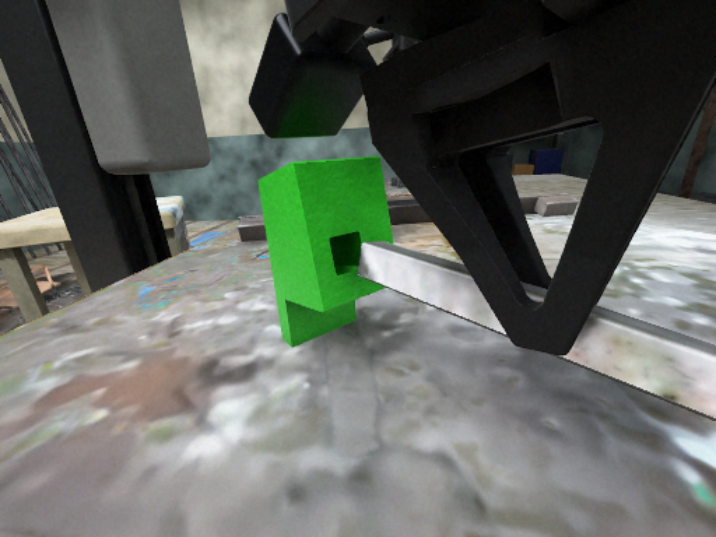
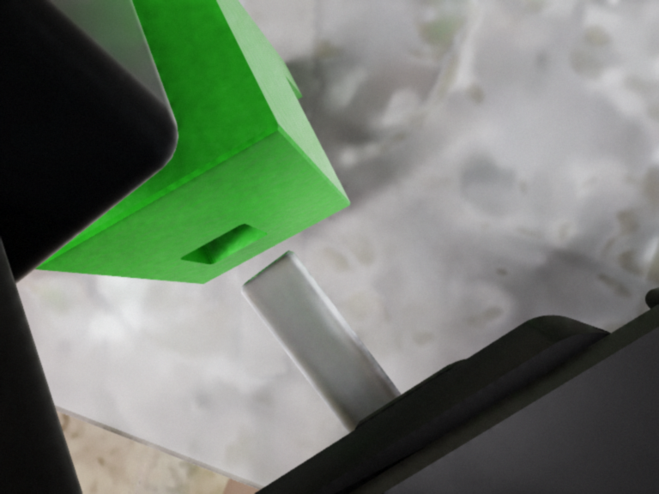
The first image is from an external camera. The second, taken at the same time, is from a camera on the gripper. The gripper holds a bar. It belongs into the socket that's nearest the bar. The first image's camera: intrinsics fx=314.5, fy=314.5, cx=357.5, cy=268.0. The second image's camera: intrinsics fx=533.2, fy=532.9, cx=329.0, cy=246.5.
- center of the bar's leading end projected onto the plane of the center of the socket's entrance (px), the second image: (251, 236)
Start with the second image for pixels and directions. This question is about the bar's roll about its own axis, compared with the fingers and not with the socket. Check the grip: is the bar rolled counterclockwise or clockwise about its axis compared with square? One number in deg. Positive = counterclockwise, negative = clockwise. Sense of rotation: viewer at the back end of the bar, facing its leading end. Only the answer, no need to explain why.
-12.7
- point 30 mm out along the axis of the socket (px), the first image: (392, 254)
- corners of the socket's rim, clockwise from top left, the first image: (328, 237), (359, 230), (365, 266), (336, 276)
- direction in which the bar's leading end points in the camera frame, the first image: [-0.72, -0.29, 0.64]
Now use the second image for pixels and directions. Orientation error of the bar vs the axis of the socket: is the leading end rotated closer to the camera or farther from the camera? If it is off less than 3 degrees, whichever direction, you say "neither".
closer
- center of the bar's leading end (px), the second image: (266, 267)
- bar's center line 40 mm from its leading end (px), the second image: (367, 400)
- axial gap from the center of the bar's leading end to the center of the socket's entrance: 8.3 mm
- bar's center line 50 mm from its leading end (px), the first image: (476, 296)
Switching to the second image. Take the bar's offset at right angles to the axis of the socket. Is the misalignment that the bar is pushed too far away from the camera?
Yes
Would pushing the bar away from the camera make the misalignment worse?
Yes
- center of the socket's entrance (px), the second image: (226, 245)
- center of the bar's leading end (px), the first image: (369, 257)
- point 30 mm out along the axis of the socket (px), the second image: (280, 364)
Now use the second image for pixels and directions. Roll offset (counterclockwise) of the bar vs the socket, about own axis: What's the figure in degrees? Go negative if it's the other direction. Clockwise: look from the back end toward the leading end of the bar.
-10.7
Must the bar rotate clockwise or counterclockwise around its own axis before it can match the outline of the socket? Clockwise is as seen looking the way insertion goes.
counterclockwise
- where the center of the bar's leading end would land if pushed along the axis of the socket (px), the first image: (358, 257)
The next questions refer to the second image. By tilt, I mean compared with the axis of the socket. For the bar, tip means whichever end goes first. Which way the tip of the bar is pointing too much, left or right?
It points too much to the left.
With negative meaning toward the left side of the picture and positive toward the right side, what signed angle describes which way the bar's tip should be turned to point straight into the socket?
+12.5°
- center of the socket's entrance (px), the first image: (347, 253)
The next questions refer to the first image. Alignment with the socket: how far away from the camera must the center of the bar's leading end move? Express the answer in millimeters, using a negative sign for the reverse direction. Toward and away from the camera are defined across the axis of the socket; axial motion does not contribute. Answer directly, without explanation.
-6.1
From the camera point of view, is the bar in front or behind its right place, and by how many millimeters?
Behind, 6.1 mm
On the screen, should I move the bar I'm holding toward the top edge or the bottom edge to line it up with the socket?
top
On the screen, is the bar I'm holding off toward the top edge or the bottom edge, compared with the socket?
bottom
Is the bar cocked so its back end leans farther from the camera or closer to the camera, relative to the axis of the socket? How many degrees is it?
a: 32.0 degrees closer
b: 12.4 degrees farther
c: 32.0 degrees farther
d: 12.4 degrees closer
b
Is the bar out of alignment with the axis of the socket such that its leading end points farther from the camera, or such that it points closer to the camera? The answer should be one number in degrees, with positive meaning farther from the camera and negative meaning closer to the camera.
-12.4
